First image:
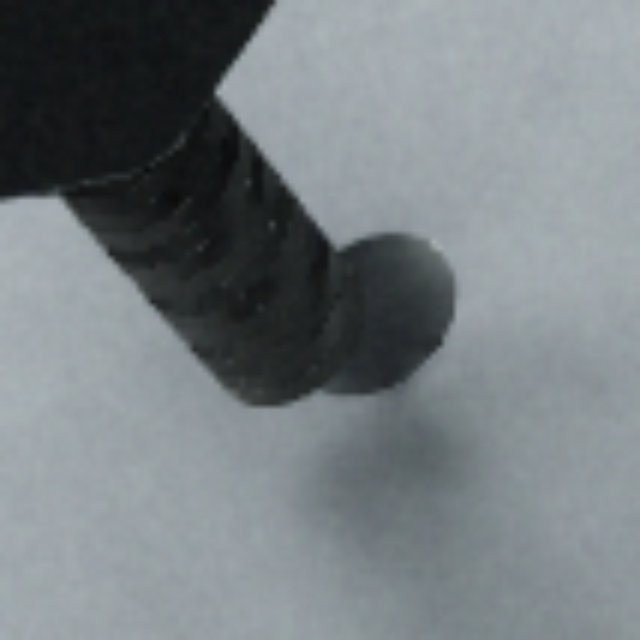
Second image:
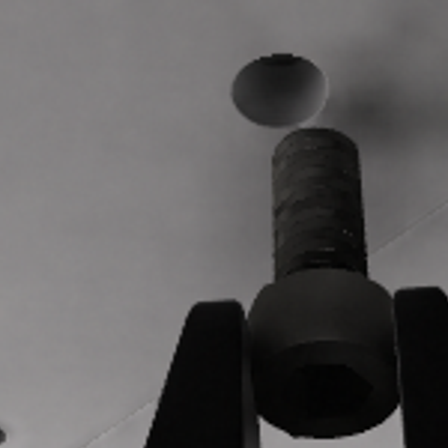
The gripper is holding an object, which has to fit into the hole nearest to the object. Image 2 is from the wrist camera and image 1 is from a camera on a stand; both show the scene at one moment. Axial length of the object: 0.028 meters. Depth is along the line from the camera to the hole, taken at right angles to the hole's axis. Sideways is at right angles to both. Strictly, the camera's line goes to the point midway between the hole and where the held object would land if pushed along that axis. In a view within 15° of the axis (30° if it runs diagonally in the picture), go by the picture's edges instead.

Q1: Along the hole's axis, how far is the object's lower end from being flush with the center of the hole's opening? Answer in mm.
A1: 5.5 mm
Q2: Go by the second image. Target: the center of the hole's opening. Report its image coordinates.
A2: x=280, y=92
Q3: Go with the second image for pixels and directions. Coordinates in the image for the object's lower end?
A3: x=315, y=156
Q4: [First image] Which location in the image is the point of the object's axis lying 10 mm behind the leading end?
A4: x=192, y=212
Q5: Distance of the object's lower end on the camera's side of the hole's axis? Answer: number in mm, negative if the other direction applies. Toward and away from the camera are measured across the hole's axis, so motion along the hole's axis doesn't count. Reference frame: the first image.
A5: 2.8
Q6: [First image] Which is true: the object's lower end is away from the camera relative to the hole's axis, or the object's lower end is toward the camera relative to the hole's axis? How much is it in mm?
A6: 2.8 mm toward
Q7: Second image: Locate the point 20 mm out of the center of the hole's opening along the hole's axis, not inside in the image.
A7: x=284, y=245
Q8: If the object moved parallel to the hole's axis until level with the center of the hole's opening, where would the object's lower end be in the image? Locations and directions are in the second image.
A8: x=313, y=116
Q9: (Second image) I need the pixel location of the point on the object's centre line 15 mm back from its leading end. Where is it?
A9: x=320, y=272
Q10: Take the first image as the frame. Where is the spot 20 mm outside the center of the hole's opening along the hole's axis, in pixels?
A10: x=175, y=73
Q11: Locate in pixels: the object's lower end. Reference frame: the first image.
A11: x=291, y=332
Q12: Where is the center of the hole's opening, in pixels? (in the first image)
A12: x=370, y=312
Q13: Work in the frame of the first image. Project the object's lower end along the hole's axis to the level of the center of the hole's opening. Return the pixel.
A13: x=343, y=393
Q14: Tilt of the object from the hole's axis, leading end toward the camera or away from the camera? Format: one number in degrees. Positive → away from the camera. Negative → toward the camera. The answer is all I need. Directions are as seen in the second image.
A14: 1
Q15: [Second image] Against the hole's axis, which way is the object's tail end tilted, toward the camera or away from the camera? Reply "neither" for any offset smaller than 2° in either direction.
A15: neither
